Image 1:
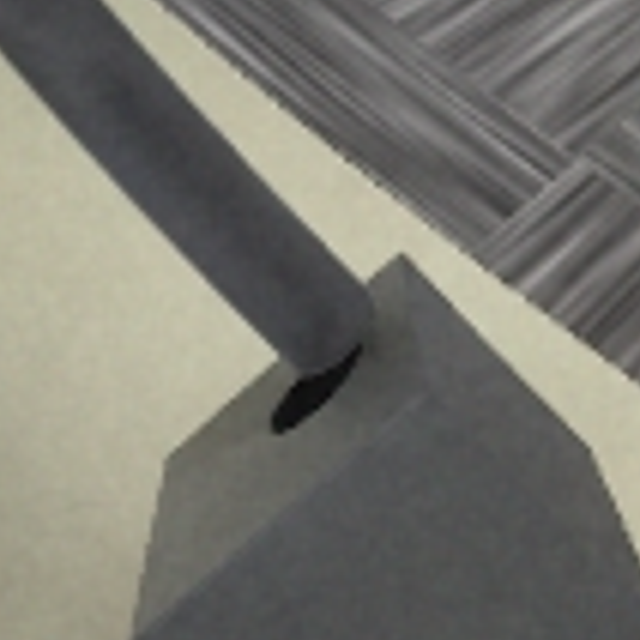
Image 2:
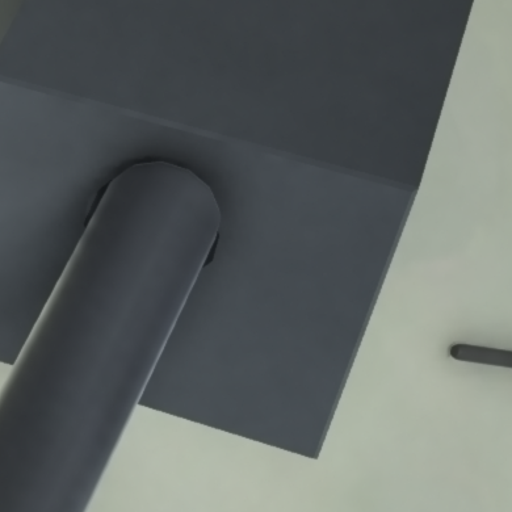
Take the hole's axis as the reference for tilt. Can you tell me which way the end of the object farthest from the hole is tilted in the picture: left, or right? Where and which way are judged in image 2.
Left
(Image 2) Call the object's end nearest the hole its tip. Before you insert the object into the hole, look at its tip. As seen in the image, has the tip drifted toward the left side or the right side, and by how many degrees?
The right side, 2.9 degrees
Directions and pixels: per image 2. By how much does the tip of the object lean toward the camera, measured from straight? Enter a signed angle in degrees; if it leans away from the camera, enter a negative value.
2.3°
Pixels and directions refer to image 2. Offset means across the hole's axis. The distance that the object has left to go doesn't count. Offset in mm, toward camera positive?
5.9 mm
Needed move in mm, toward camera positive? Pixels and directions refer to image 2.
-5.9 mm
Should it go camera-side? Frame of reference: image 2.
No.
